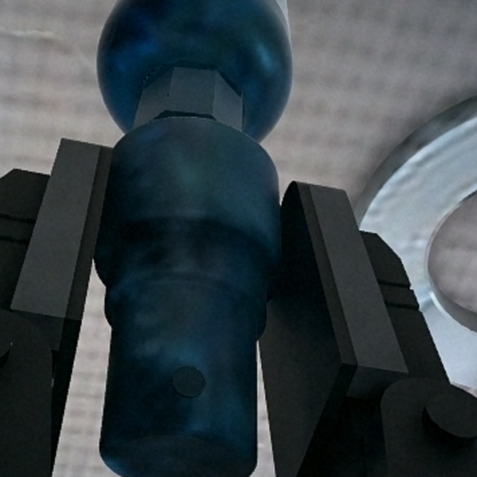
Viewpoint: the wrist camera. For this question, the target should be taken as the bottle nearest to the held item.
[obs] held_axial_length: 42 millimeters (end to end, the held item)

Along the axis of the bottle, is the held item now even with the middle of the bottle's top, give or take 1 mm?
No
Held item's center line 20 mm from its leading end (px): (182, 293)
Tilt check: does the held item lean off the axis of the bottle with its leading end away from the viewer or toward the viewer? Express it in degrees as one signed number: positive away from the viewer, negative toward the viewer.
-15
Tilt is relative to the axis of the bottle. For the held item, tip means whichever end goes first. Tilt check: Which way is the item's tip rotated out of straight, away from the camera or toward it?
The tip is rotated 15° toward the camera.
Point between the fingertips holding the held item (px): (188, 250)
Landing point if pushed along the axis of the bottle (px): (198, 125)
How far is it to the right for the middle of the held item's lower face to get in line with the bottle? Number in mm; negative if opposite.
-2
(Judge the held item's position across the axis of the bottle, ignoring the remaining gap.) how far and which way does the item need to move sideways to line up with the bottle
2 mm left
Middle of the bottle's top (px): (183, 162)
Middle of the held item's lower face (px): (192, 176)
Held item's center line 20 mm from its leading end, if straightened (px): (183, 263)
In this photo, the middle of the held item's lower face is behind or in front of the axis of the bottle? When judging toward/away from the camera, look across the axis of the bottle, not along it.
In front
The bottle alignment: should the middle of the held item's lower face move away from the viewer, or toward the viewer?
Away
